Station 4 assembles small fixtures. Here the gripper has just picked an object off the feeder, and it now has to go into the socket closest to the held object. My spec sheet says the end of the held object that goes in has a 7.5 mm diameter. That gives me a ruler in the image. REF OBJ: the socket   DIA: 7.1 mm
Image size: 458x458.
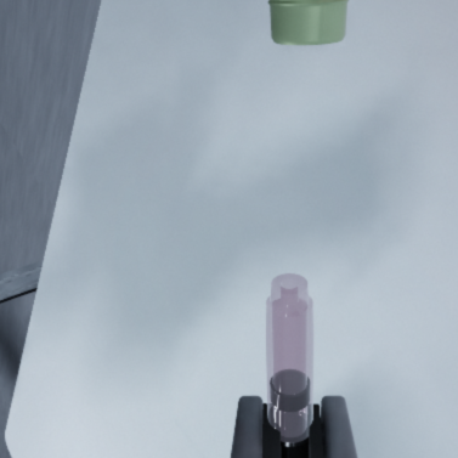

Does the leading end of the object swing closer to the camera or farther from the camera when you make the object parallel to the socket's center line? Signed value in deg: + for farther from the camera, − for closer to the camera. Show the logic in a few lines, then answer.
Leading end at (289, 283)
30 mm back along its center line: (290, 427)
If it were straight, that would be at (291, 441)
The difference has a component of 13.6 px farther from the camera
At about 4.02 px/mm, that's 13.6 / 4.02 = 3.4 mm
Its tail end leans asin(3.4 / 30) = 7° that way, so its leading end points closer to the camera
Answer: 7
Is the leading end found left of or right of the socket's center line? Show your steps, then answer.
Leading end at (289, 283), socket at (308, 40)
Gap along the axis ≈ 34.9 mm
Pushed straight in, it lands at (286, 34)
Its miss has a component of 22.2 px left
Scale that way ≈ 8.47 px/mm
Offset = 22.2 / 8.47 = 2.6 mm
Answer: left
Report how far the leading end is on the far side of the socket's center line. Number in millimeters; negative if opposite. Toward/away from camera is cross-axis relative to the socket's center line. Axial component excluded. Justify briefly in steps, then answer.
Leading end at (289, 283), socket at (308, 40)
Gap along the axis ≈ 34.9 mm
Pushed straight in, it lands at (286, 34)
Its miss has a component of 7.1 px farther from the camera
Scale that way ≈ 1.06 px/mm
Offset = 7.1 / 1.06 = 6.7 mm
Answer: 6.7
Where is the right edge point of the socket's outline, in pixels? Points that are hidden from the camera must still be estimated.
(340, 39)
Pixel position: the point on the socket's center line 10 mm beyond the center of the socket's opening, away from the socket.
(308, 127)
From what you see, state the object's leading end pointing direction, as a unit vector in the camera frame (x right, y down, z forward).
[-0.05, -0.84, -0.53]
